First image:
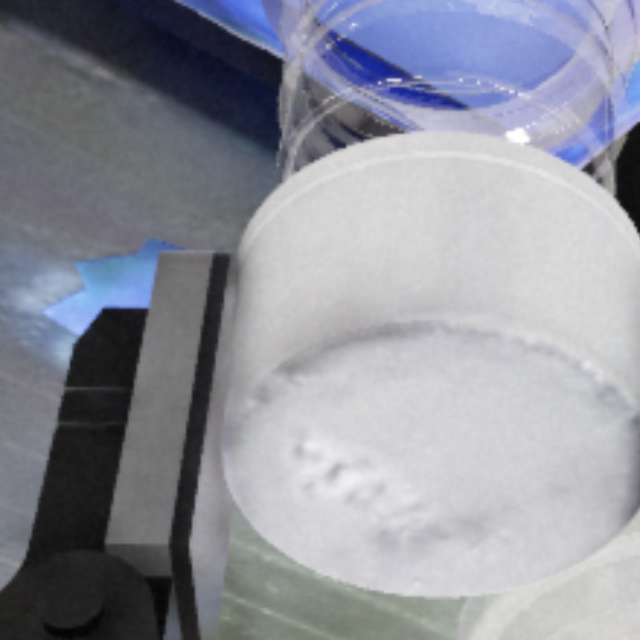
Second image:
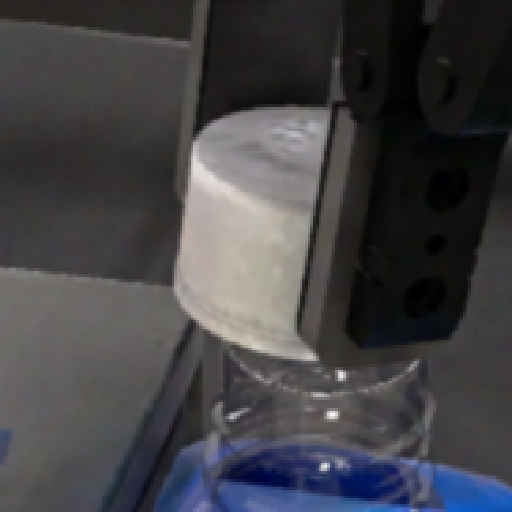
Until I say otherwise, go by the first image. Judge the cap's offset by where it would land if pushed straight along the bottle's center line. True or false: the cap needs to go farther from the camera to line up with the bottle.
False

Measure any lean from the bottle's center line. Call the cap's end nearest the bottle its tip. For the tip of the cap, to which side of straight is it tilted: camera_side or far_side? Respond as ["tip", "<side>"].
["tip", "far_side"]

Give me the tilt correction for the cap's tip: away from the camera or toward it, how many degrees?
Toward the camera, 6°

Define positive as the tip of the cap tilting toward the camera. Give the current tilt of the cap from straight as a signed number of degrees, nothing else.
-6
